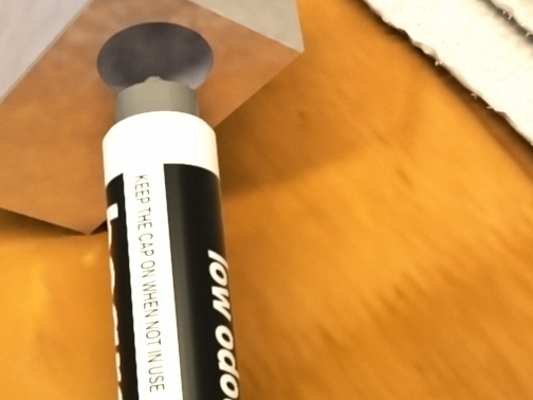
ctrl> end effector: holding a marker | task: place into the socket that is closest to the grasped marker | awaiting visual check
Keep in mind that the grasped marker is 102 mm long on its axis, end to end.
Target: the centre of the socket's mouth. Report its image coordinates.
[155, 63]
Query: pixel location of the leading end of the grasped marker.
[154, 77]
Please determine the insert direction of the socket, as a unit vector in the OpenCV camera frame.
[-0.08, -0.84, 0.54]
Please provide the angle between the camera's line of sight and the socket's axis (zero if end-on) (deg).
50
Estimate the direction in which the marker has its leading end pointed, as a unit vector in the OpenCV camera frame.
[-0.08, -0.92, 0.38]
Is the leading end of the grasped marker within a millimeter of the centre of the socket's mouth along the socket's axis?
yes
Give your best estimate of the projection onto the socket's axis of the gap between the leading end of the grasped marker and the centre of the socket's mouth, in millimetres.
0.4
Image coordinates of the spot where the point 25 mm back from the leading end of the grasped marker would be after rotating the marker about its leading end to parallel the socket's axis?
[163, 206]
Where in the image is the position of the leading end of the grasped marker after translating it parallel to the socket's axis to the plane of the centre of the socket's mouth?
[153, 75]
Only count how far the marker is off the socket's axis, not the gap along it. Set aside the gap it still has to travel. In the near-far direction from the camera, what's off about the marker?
It's too far from the camera.
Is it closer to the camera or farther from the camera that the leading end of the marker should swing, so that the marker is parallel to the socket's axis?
farther
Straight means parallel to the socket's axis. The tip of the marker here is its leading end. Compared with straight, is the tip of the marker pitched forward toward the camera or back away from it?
The tip is pitched forward toward the camera.
